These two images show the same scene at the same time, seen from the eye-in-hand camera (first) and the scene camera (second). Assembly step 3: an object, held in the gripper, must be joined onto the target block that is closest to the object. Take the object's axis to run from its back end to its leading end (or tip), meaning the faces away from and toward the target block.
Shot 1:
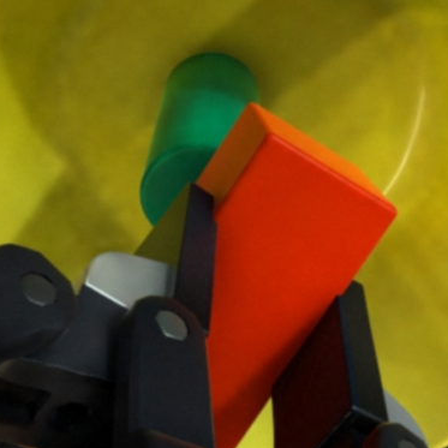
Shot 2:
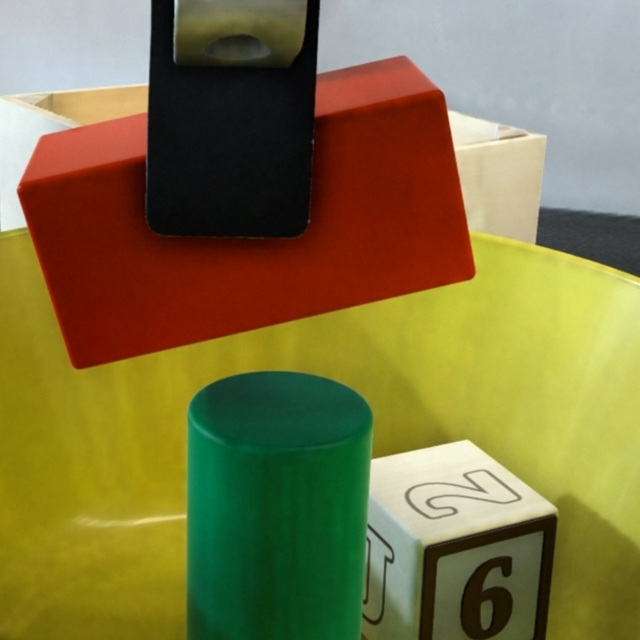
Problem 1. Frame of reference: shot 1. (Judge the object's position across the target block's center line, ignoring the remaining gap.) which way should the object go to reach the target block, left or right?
left
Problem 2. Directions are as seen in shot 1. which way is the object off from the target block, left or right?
right
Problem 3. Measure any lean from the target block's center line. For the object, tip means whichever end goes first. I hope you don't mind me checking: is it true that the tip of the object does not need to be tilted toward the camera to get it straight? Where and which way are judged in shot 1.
No
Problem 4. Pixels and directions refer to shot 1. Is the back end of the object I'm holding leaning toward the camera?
Yes.
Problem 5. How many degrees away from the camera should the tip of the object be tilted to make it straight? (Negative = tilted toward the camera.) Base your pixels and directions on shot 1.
-13°
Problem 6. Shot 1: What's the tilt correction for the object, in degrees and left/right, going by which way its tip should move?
7° right
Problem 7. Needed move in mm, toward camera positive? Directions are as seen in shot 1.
2 mm
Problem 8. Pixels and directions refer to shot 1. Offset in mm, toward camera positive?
-2 mm
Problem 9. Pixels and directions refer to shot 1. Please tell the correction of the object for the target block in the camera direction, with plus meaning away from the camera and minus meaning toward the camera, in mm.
-2 mm
